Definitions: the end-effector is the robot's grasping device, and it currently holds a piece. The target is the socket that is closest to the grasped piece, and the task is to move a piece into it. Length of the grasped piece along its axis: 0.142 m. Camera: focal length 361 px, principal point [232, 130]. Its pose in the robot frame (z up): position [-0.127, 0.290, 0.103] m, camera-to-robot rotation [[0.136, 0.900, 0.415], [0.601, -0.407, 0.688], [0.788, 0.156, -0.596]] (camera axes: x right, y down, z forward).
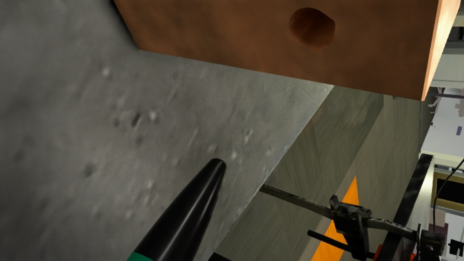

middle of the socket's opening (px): [312, 29]
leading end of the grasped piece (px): [220, 162]
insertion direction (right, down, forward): [0.51, -0.71, 0.49]
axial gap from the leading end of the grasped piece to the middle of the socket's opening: 34 mm
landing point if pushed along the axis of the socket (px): [295, 56]
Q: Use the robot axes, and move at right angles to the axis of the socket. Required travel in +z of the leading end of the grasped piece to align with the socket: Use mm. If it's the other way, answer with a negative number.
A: 6
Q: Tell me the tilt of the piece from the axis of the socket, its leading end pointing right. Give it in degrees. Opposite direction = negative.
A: -4
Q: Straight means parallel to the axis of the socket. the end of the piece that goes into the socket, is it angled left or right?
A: left
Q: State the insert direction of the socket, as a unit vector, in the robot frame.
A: [-0.36, 0.93, 0.00]
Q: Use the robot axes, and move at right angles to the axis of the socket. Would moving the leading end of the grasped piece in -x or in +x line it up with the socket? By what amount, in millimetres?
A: -x, 7 mm
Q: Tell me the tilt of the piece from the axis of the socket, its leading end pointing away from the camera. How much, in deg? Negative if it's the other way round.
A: 2
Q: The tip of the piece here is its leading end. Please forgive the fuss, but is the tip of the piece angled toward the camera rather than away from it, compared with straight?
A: No
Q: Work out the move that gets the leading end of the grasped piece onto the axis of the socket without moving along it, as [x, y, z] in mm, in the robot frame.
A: [-7.0, -2.7, 6.2]
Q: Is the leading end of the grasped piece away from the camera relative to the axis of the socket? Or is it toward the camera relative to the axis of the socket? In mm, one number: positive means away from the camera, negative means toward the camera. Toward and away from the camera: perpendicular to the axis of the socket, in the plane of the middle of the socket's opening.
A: 10
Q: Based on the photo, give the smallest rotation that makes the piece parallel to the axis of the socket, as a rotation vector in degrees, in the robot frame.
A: [4, 1, -1]
